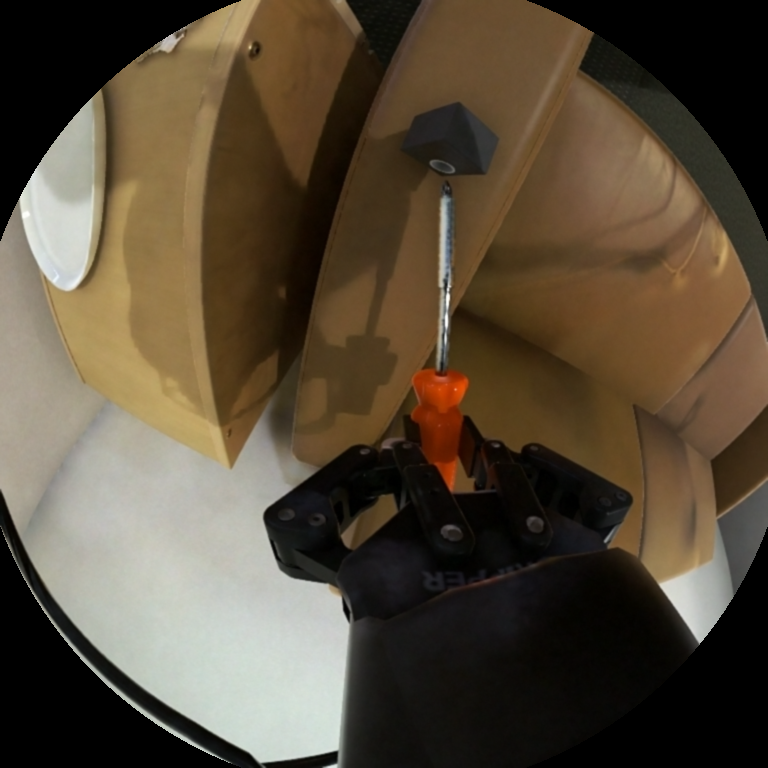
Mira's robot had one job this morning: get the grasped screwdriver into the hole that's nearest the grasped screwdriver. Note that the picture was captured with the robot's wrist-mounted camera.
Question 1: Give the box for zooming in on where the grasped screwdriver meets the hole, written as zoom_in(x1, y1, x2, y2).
zoom_in(390, 150, 490, 250)
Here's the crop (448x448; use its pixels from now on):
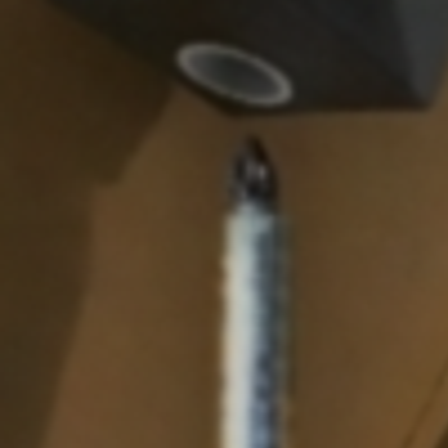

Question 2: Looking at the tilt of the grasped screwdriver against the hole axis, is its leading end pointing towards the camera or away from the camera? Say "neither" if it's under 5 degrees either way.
neither

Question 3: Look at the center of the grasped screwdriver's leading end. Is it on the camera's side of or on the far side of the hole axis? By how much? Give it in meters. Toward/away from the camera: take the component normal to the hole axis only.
far side, 0.006 m

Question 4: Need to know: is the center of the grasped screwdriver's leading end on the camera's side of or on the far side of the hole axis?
far side

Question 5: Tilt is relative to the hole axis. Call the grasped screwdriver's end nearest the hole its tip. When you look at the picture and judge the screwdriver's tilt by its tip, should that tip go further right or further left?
The tip should go further right.
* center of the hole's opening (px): (234, 75)
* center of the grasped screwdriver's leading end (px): (251, 136)
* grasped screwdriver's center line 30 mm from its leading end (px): (254, 376)
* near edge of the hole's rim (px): (240, 57)
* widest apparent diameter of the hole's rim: 100 px
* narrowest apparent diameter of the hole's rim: 36 px
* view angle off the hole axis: 66.1 degrees
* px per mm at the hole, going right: 9.2
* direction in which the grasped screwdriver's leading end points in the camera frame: [0.01, -0.94, -0.33]
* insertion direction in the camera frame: [0.33, -0.87, -0.37]
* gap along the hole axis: 0.004 m
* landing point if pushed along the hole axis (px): (263, 107)
